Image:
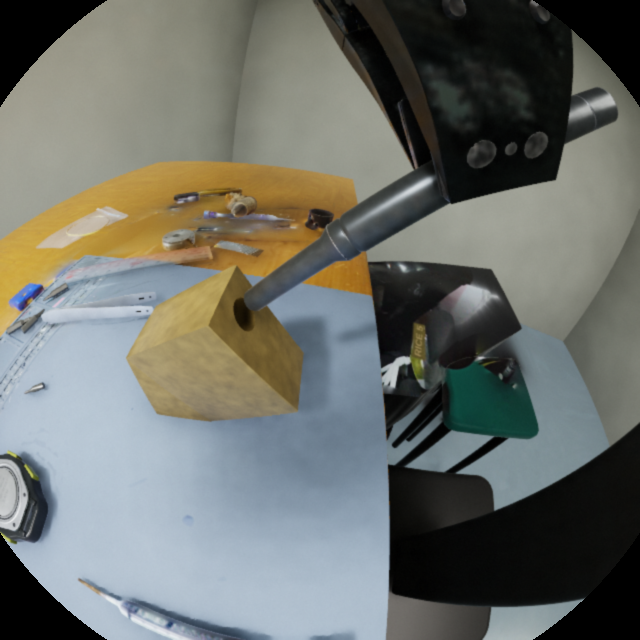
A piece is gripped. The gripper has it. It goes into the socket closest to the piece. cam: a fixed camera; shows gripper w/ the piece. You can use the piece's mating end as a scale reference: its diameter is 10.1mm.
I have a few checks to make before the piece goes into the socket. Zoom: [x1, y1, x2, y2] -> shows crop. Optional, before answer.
[190, 150, 440, 400]
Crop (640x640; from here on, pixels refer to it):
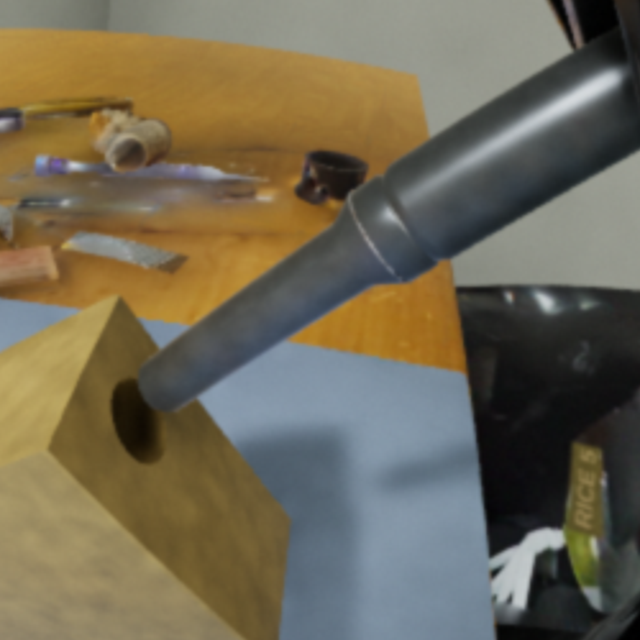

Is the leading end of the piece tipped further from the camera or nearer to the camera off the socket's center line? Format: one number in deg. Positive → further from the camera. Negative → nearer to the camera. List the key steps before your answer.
If it were straight, the piece would be seen about 58° from end-on
It's seen about 52° from end-on
Its tail end leans 58 - 52 = 6° nearer to the camera, so its leading end points further from the camera
Answer: 6

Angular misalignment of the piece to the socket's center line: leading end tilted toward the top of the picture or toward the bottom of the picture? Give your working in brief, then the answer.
Leading end at (155, 390)
50 mm back along its center line: (558, 128)
If it were straight, that would be at (604, 239)
The difference has a component of 113.4 px toward the top of the picture
At about 11.02 px/mm, that's 113.4 / 11.02 = 10.3 mm
Its tail end leans asin(10.3 / 50) = 12° that way, so its leading end points toward the bottom of the picture
Answer: down

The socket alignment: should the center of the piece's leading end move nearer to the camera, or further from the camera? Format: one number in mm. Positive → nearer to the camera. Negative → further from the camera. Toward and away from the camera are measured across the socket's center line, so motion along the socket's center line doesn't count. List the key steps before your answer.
Leading end at (155, 390), socket at (140, 420)
Gap along the axis ≈ 5.4 mm
Pushed straight in, it lands at (118, 404)
Its miss has a component of 14.6 px nearer to the camera
Scale that way ≈ 4.72 px/mm
Offset = 14.6 / 4.72 = 3.1 mm
Answer: -3.1

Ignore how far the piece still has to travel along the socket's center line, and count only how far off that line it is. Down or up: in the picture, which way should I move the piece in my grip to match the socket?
down

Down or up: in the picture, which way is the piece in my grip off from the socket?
up
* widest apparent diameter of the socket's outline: 91 px
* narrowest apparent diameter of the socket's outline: 50 px
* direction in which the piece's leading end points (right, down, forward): [-0.78, 0.42, 0.45]
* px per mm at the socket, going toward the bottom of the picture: 8.3
